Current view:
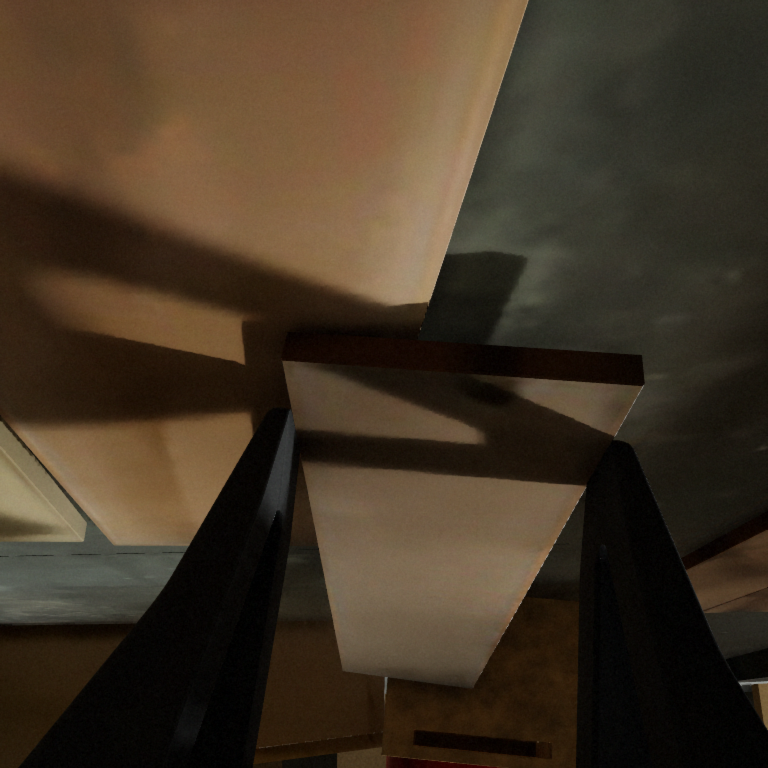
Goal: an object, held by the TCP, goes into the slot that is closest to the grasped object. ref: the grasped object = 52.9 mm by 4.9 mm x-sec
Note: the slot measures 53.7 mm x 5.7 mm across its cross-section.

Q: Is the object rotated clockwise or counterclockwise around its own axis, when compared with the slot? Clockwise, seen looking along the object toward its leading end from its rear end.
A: clockwise
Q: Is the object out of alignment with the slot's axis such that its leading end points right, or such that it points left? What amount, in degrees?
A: left, 1°
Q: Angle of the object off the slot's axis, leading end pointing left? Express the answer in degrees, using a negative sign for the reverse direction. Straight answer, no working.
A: +1
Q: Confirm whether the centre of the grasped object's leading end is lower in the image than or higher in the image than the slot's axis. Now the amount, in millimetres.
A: higher, 25.4 mm
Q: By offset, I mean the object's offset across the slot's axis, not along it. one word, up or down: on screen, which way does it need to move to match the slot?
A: down
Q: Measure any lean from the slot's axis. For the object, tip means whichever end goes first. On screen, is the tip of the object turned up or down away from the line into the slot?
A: down
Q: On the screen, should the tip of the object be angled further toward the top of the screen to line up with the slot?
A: Yes
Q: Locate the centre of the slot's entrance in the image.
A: (482, 744)
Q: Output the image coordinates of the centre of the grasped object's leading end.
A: (407, 673)
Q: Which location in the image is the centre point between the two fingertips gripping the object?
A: (445, 436)
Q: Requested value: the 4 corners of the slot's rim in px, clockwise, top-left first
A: (414, 729), (551, 743), (551, 759), (413, 745)
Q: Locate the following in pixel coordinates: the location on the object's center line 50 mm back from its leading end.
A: (411, 645)
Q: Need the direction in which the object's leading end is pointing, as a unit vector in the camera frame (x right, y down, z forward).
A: [0.00, 0.55, 0.84]
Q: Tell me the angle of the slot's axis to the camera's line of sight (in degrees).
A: 7°
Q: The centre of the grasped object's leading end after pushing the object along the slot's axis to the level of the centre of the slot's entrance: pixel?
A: (407, 673)
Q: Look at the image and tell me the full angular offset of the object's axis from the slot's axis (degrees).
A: 6°
